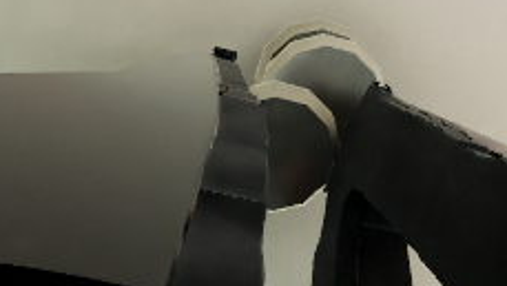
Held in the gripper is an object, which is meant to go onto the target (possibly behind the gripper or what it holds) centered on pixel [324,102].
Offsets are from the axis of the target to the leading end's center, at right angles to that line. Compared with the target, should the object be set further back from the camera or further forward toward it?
Further forward

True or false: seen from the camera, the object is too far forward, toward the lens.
False

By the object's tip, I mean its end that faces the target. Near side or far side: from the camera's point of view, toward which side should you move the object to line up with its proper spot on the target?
Near side

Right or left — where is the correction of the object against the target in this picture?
Right

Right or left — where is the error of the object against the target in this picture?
Left
